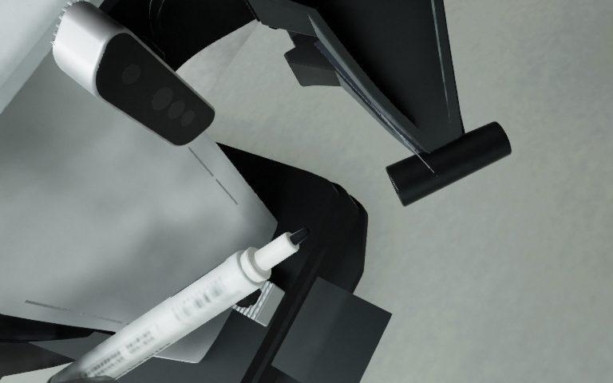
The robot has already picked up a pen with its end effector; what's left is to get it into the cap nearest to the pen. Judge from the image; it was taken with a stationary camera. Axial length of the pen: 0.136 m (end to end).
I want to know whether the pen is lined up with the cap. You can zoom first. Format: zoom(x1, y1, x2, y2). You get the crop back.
zoom(220, 90, 460, 330)
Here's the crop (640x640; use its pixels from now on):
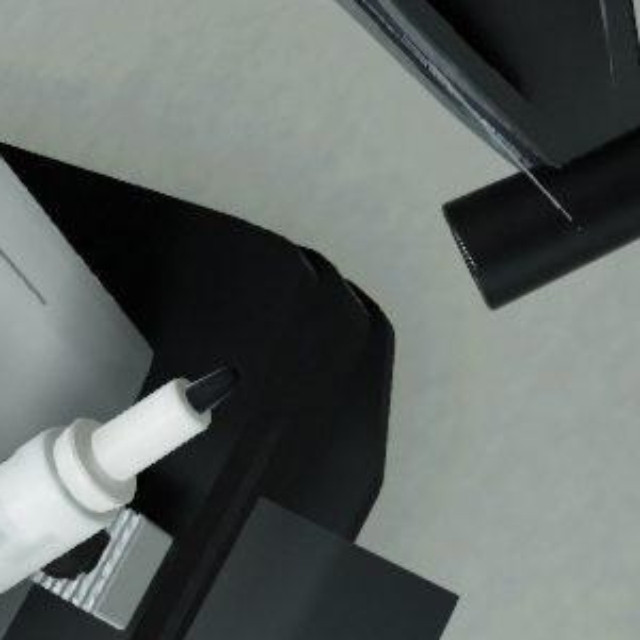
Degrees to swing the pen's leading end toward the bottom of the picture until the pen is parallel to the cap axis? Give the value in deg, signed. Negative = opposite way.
8
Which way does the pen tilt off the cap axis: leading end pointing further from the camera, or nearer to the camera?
Nearer
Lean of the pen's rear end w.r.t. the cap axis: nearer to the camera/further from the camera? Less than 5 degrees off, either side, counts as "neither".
Further
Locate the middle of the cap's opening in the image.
(465, 258)
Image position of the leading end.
(239, 371)
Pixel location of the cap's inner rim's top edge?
(444, 214)
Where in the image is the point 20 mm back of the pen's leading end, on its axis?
(119, 449)
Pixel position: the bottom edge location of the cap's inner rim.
(486, 302)
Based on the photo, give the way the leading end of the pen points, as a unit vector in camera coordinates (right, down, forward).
[0.78, -0.53, -0.34]
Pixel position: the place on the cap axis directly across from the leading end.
(235, 365)
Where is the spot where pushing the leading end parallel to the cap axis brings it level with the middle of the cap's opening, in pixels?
(468, 265)
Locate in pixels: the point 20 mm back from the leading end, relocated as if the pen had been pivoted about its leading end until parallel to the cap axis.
(98, 437)
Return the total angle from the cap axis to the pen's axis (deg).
15
